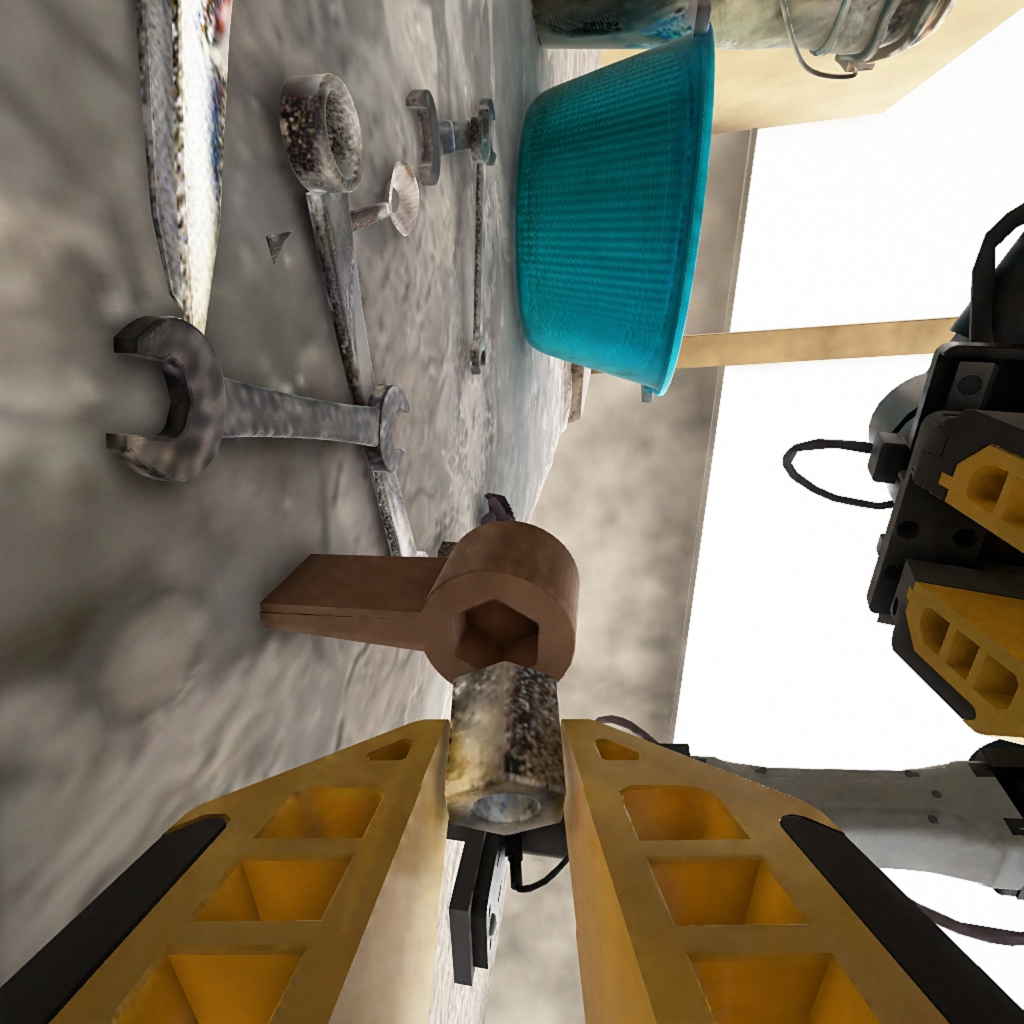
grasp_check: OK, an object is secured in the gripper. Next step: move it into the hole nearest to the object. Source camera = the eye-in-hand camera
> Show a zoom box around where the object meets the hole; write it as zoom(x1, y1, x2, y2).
zoom(290, 450, 670, 830)
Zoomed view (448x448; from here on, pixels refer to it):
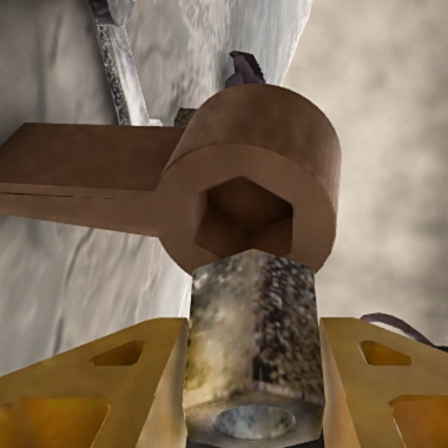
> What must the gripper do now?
Swing the object's back end 12° left and 13° to the near side, pivoting on its leading end. Shift the object 4 mm left and 5 mm to the far side. Then slide it straight in.
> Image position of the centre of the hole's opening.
(241, 224)
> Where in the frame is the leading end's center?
(253, 288)
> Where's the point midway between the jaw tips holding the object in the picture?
(250, 345)
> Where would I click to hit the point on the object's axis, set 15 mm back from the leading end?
(254, 392)
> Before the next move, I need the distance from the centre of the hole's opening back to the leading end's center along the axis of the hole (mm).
20 mm
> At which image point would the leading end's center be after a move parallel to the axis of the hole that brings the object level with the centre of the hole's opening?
(272, 207)
